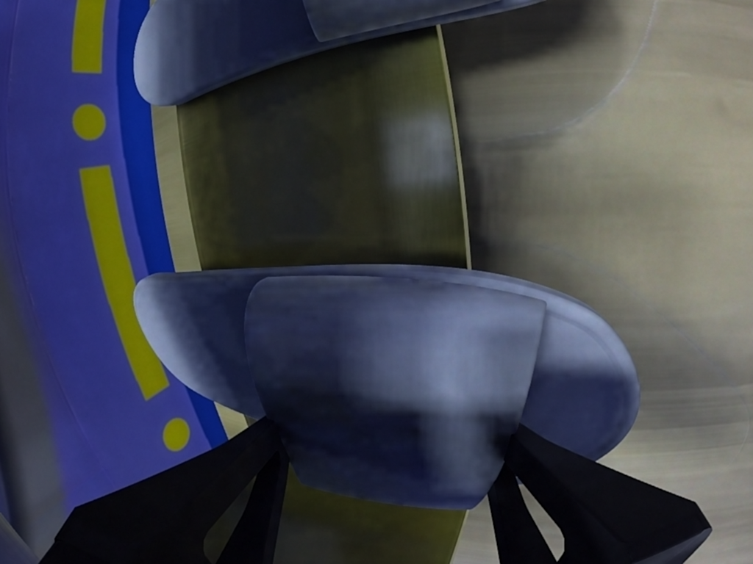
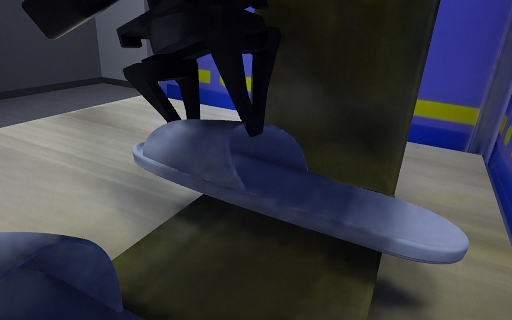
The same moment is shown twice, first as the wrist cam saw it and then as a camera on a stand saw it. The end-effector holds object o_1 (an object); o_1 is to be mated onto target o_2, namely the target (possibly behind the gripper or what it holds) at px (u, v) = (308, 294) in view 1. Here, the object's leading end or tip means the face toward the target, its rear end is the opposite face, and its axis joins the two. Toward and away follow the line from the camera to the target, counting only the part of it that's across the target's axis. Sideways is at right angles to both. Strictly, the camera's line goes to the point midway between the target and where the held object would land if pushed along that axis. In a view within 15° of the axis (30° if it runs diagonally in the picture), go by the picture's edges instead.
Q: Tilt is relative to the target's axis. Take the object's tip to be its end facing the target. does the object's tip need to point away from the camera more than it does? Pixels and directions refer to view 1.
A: yes
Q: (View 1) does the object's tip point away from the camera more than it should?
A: no
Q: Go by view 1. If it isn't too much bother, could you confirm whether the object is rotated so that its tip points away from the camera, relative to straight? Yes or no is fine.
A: No
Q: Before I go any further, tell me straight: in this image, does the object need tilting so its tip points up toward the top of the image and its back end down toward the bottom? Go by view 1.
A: No
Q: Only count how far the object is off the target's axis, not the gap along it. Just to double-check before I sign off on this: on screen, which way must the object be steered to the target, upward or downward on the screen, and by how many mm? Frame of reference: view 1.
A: Upward, 28.0 mm
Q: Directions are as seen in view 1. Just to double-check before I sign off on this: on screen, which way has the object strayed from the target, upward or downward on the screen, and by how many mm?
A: Downward, 28.0 mm
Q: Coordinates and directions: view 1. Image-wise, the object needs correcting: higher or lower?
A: Higher
